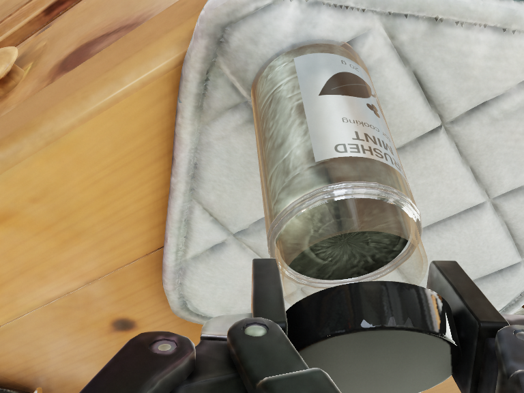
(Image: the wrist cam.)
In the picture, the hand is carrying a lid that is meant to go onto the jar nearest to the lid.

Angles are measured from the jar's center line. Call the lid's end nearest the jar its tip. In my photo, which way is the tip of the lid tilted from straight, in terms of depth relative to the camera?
Toward the camera

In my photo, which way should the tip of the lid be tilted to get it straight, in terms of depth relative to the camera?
Away from the camera

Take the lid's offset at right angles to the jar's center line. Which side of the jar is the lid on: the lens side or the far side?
the far side

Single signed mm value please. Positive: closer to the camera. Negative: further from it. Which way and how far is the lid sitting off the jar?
-5.5

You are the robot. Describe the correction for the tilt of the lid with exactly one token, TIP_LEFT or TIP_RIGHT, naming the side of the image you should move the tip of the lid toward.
TIP_LEFT

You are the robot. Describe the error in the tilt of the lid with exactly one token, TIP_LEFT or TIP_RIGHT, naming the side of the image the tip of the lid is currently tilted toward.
TIP_RIGHT
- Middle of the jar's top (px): (353, 277)
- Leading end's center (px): (363, 325)
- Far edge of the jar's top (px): (361, 316)
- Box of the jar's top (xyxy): [278, 228, 427, 318]
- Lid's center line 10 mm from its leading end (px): (368, 361)
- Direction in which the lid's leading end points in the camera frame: [-0.02, -0.77, 0.64]
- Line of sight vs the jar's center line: 55°
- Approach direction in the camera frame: [-0.08, -0.72, 0.69]
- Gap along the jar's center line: 11.7 mm
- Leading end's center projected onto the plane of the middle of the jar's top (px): (355, 288)
